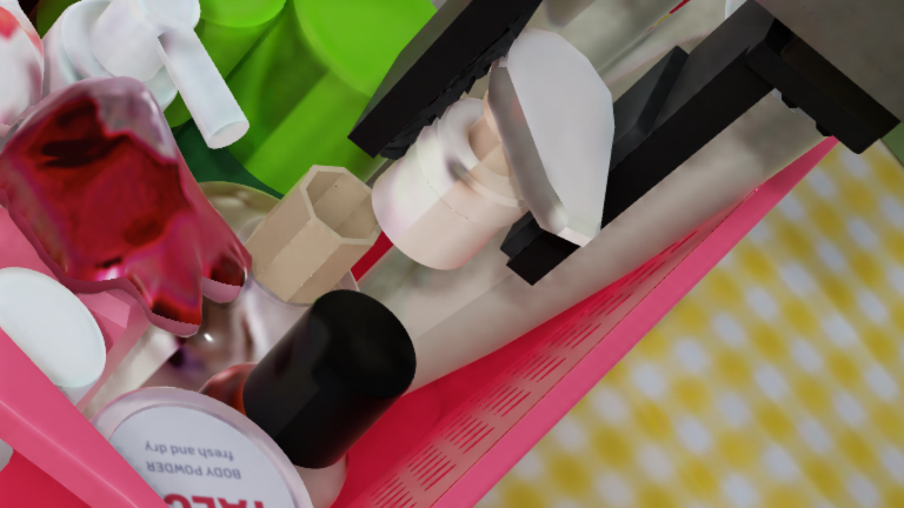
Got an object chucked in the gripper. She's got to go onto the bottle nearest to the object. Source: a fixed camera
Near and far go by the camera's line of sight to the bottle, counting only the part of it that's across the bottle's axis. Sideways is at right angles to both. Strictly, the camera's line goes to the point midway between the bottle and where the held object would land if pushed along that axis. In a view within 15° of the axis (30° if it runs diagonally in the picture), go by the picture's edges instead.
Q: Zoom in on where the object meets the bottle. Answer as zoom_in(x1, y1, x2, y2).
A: zoom_in(250, 20, 670, 440)
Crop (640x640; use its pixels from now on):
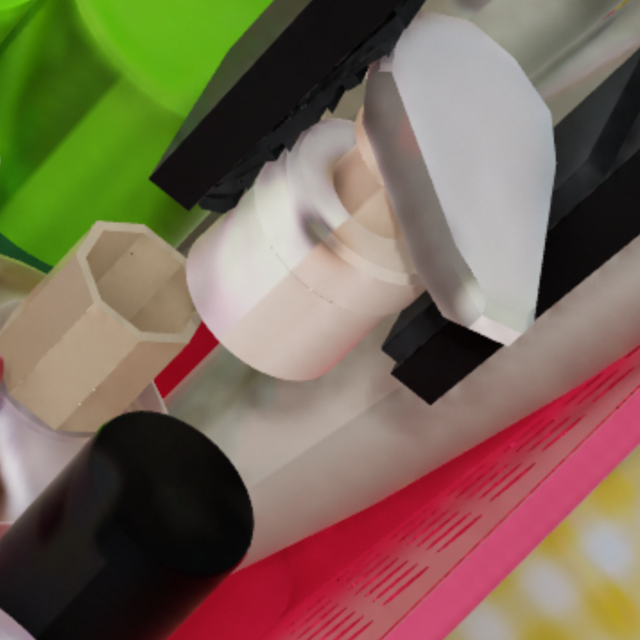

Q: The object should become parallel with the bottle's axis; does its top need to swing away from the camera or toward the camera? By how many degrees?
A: 0°

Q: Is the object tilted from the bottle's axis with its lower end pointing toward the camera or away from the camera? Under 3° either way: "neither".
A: neither

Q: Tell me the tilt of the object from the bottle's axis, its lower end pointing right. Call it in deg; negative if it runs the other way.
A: 0

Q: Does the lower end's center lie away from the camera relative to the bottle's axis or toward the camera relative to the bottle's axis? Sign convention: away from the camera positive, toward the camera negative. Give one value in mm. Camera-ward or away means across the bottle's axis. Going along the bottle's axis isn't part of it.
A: -6.3

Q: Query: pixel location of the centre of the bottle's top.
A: (142, 282)

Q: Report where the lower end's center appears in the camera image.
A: (265, 303)

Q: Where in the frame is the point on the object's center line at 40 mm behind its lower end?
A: (442, 118)

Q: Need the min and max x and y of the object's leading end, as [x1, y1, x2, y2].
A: [186, 226, 342, 381]

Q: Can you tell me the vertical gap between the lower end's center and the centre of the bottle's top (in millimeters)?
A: 16.9 mm

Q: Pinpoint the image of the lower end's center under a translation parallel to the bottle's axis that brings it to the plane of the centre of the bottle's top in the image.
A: (193, 376)

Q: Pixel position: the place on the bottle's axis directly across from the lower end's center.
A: (212, 208)
